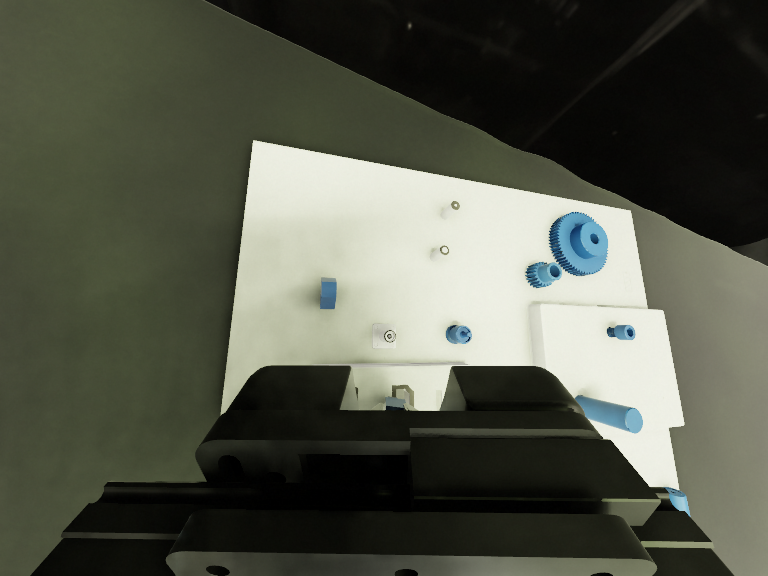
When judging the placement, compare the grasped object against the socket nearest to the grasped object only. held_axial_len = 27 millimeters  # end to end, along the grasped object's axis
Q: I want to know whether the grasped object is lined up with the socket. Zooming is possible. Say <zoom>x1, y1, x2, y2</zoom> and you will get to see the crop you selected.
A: <zoom>340, 380, 440, 480</zoom>
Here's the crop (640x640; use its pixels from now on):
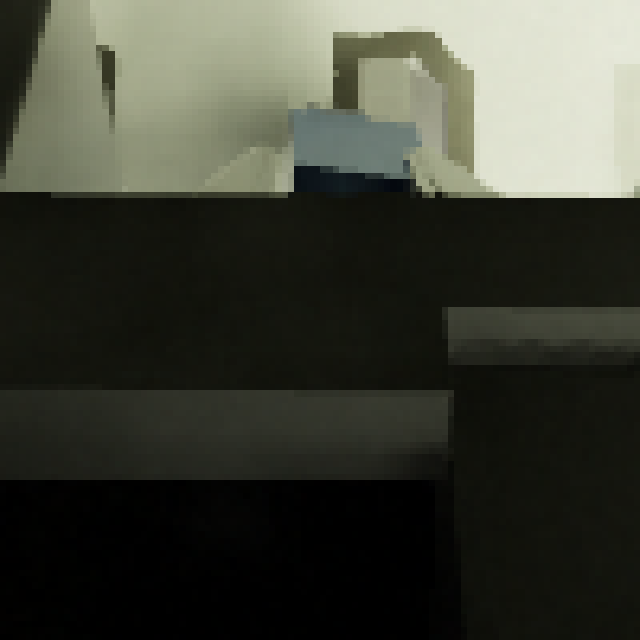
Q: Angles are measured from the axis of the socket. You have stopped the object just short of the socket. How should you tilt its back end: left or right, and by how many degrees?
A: Right, 15°
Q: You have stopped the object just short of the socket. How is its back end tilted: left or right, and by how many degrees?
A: Left, 15°
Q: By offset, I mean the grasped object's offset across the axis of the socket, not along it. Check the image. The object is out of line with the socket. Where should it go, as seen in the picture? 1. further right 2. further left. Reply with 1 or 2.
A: 1
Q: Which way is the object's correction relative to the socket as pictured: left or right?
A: Right
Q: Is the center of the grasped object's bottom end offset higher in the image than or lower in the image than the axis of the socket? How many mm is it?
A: Lower, 2.6 mm
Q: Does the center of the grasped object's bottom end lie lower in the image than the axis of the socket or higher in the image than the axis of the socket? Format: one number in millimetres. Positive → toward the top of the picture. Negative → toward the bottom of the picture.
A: -2.6
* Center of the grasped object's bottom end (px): [336, 193]
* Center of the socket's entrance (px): [403, 148]
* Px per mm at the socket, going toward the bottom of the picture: 10.0
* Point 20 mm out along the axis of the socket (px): [473, 203]
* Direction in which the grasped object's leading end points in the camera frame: [0.00, 0.13, 0.99]
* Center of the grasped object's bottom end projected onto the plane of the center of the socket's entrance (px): [323, 180]
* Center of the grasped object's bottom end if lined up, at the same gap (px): [417, 159]
